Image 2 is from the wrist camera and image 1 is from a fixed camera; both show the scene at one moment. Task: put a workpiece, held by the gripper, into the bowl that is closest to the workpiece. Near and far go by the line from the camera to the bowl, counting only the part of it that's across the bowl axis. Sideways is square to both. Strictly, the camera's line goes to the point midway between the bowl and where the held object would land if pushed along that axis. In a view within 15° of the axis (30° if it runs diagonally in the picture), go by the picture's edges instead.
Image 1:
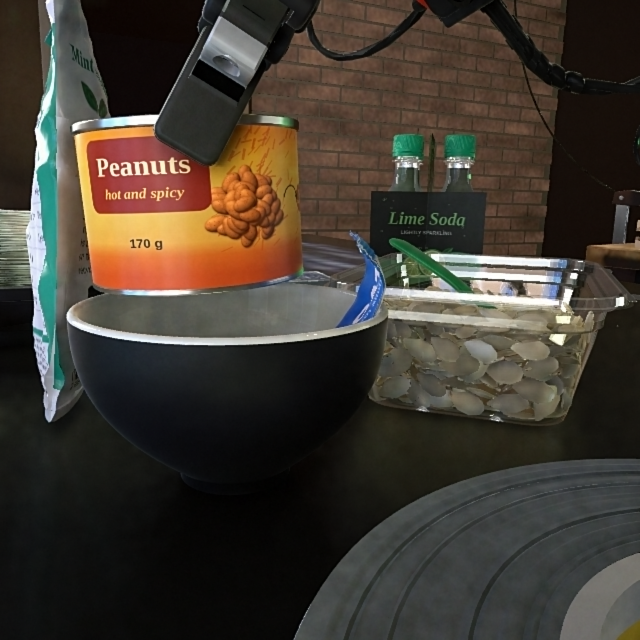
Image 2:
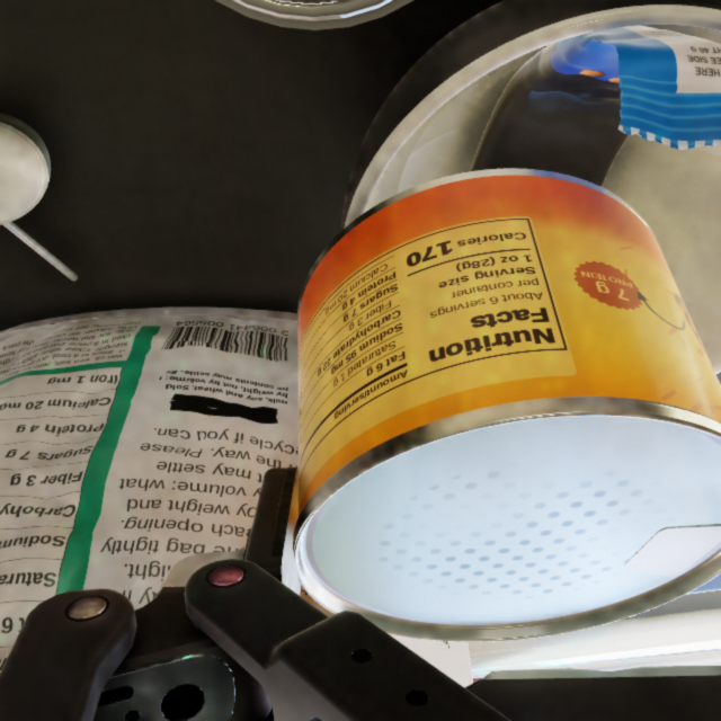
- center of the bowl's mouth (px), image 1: [233, 303]
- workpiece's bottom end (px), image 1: [201, 276]
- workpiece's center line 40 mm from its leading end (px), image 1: [192, 176]
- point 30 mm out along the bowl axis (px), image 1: [232, 222]
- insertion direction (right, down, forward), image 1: [-0.01, 0.98, 0.20]
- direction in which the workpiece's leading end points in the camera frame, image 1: [0.04, 0.97, 0.23]
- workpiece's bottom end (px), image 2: [478, 318]
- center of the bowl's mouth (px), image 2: [593, 264]
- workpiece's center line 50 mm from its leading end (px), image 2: [517, 507]
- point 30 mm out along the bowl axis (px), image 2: [628, 357]
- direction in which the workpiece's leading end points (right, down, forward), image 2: [-0.05, -0.76, 0.65]
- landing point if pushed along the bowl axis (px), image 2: [474, 299]
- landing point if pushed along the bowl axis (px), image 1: [201, 292]

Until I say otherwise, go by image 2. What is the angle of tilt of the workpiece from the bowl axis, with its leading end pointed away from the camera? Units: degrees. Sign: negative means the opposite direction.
-3

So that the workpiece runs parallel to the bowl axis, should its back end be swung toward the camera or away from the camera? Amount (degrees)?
toward, 3 degrees

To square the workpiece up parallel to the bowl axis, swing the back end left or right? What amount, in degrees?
right, 1 degree

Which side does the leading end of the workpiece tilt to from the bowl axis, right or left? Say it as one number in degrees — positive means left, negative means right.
-1

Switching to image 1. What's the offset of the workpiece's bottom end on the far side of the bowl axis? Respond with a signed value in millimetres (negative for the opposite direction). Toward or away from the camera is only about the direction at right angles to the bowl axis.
25.3

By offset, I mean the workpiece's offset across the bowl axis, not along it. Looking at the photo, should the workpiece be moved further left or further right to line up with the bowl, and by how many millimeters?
Further right, 12.1 mm

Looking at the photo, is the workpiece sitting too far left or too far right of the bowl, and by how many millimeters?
Too far left, 12.1 mm

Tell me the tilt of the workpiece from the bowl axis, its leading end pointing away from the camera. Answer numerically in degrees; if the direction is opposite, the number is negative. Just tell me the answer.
1
